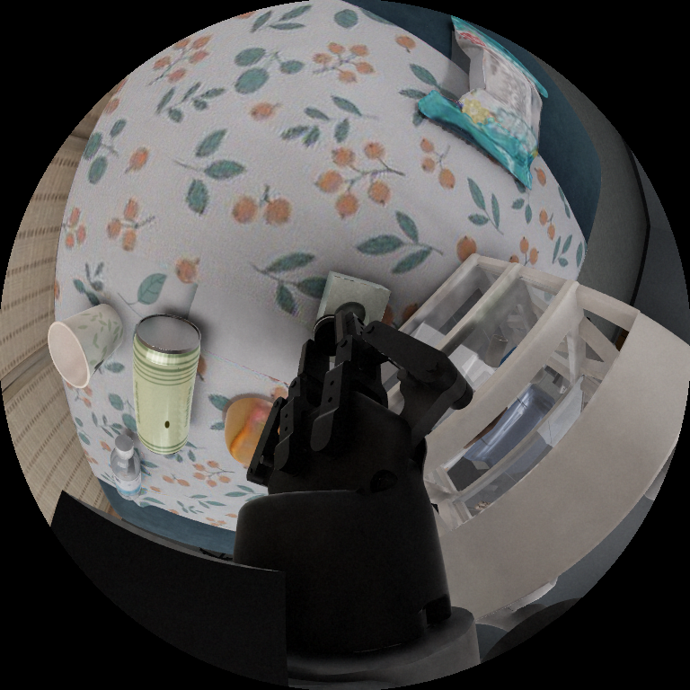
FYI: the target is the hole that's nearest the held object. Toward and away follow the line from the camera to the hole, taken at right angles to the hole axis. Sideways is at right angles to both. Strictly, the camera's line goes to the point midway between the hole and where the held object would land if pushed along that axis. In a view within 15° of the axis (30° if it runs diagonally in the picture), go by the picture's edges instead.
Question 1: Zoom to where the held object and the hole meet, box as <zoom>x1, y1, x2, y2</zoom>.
<zoom>270, 250, 410, 390</zoom>
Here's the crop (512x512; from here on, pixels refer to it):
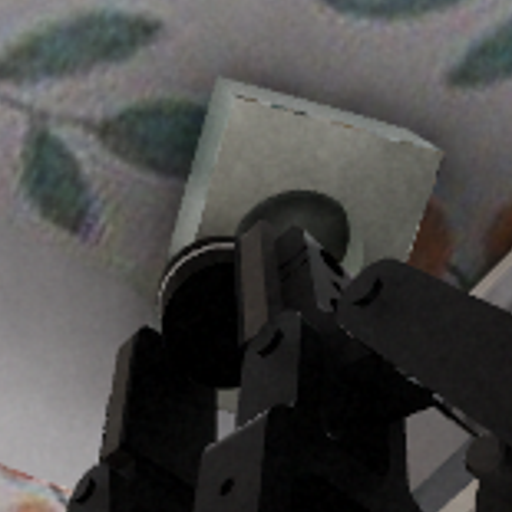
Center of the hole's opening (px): [296, 256]
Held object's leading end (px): [218, 291]
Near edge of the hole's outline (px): [269, 197]
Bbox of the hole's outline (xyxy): [228, 190, 363, 319]
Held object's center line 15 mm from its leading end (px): [228, 318]
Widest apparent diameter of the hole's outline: 139 px
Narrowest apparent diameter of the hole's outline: 126 px
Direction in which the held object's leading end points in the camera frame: [-0.19, -0.42, 0.89]
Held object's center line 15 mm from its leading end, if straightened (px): [228, 318]
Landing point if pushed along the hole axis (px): [212, 274]

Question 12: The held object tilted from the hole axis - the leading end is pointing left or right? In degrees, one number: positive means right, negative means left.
0
